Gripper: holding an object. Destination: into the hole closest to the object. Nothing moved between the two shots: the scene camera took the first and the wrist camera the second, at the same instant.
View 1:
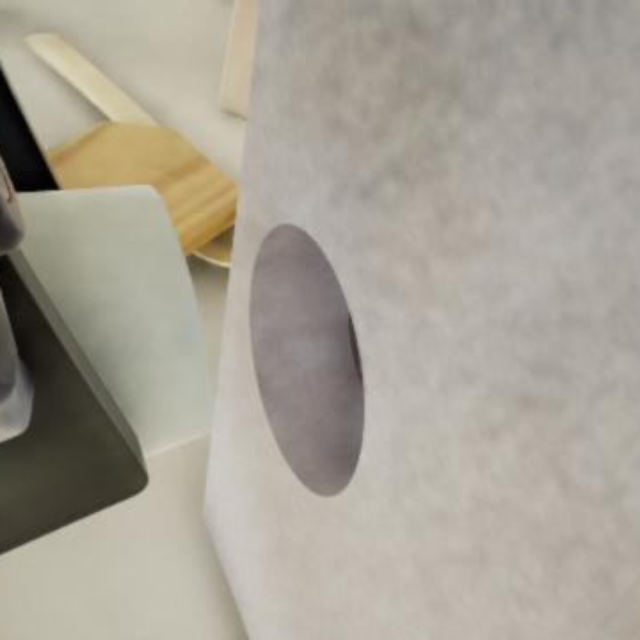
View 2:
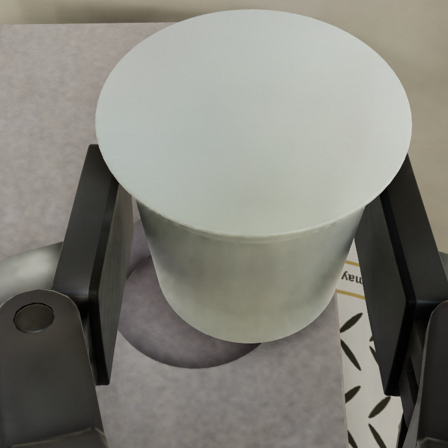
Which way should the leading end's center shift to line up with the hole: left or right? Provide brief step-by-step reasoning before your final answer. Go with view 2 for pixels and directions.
Leading end at (247, 261), hole at (196, 278)
Gap along the axis ≈ 15.2 mm
Pushed straight in, it lands at (246, 292)
Its miss has a component of 49.5 px right
Scale that way ≈ 4.48 px/mm
Offset = 49.5 / 4.48 = 11.0 mm
Answer: Left
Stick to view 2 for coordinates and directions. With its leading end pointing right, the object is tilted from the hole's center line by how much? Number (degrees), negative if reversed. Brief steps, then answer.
Leading end at (247, 261)
30 mm back along its center line: (250, 166)
If it were straight, that would be at (248, 183)
The difference has a component of 3.1 px right
At about 5.76 px/mm, that's 3.1 / 5.76 = 0.5 mm
Its rear end leans asin(0.5 / 30) = 1° that way, so its leading end points left
Answer: -1
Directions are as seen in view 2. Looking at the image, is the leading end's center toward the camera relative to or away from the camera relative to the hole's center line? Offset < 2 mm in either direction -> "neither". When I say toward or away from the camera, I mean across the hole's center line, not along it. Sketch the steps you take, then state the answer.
View 2: leading end at (247, 261), hole at (196, 278)
View 1: leading end at (177, 311), hole at (298, 361)
Let g be the gap along the axis, d the offset away from view 2's camera, and s the offset to the right in view 2
s ≈ 11.1 mm
In view 2 it looks 2.2 mm out along the axis: 0.43 g + 0.9 d - 0.07 s = 2.2
In view 1 it looks 16.1 mm out along the axis: 0.93 g + 0.25 d + 0.27 s = 16.1
Solving: g = 15.1 mm, d = -3.9 mm
Answer: Toward
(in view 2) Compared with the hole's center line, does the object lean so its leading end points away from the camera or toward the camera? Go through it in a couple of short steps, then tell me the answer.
If it were straight, the object would be seen about 26° from end-on
It's seen about 34° from end-on
Its rear end leans 34 - 26 = 8° away from the camera, so its leading end points toward the camera
Answer: Toward
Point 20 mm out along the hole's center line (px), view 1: (163, 385)
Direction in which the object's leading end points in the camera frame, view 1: [0.88, -0.23, 0.43]
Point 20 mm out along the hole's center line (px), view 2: (191, 236)
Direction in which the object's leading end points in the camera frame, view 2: [0.03, 0.64, 0.77]
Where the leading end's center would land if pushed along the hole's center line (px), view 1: (274, 298)
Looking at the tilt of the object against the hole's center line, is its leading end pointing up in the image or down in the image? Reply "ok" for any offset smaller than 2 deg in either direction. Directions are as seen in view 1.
Up
